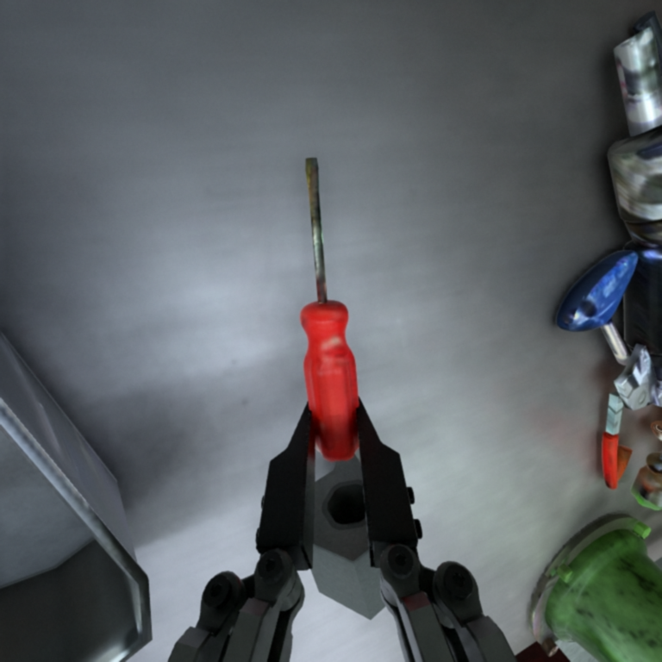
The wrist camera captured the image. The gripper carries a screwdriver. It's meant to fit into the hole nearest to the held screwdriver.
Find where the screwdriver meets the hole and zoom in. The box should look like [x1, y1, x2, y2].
[190, 300, 540, 650]
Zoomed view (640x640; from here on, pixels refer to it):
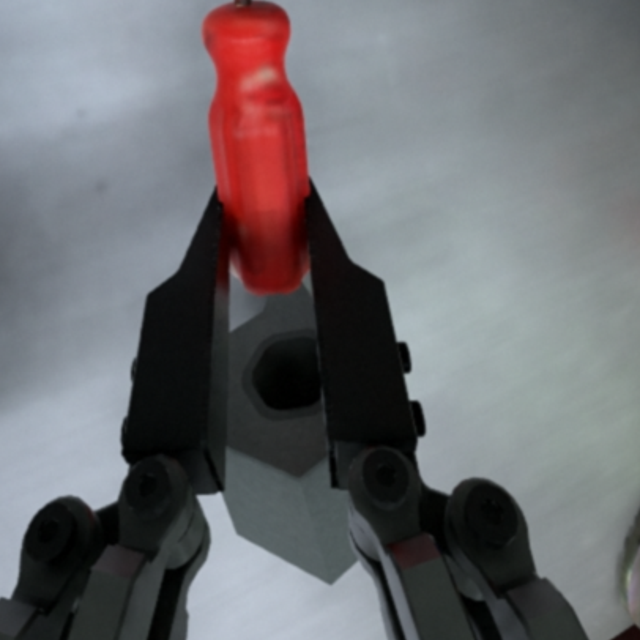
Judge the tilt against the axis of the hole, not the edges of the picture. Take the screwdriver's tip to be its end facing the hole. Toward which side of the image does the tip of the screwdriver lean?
Left
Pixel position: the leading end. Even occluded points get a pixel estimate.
(273, 276)
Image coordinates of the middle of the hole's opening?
(292, 371)
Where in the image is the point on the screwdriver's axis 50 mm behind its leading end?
(252, 87)
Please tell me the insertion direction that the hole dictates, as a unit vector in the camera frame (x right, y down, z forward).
[0.23, 0.92, 0.33]
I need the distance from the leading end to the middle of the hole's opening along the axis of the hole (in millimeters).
31 mm
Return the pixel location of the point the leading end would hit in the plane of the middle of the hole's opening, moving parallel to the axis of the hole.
(298, 368)
